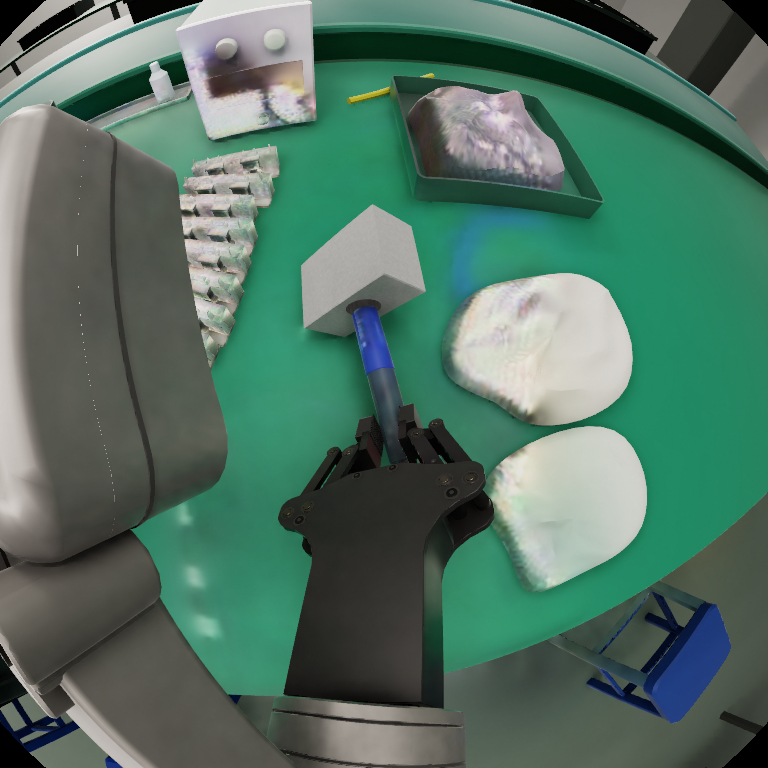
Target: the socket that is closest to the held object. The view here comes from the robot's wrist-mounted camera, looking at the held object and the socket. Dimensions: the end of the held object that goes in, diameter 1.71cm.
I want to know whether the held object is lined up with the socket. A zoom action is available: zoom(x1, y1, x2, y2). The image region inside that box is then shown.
zoom(290, 270, 430, 410)
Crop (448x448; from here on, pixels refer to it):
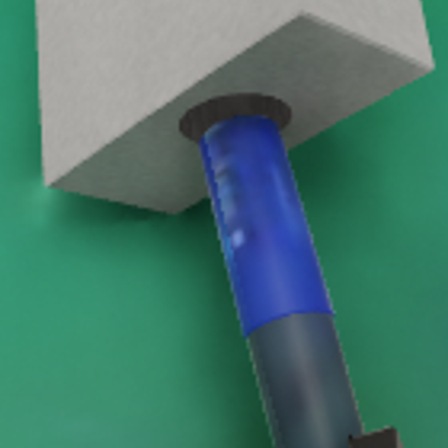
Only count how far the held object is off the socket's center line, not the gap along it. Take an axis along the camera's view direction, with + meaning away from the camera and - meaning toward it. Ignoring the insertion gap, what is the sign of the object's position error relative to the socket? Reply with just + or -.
+
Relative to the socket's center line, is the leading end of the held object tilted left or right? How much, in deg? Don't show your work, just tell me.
6.8 degrees left
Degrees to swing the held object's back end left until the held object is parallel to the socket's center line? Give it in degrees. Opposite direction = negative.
6.8
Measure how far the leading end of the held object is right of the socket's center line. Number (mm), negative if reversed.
0
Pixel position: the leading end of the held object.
(237, 133)
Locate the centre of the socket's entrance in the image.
(235, 121)
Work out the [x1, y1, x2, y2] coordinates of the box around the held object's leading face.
[197, 111, 278, 154]
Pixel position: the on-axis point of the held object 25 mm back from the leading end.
(267, 245)
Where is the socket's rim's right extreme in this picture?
(292, 114)
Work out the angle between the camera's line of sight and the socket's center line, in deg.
62.8
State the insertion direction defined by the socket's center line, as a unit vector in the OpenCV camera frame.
[-0.13, -0.96, 0.25]
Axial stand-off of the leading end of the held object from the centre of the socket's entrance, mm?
1 mm
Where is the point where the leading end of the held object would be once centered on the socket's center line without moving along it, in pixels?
(236, 126)
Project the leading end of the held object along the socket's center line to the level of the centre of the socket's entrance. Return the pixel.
(237, 128)
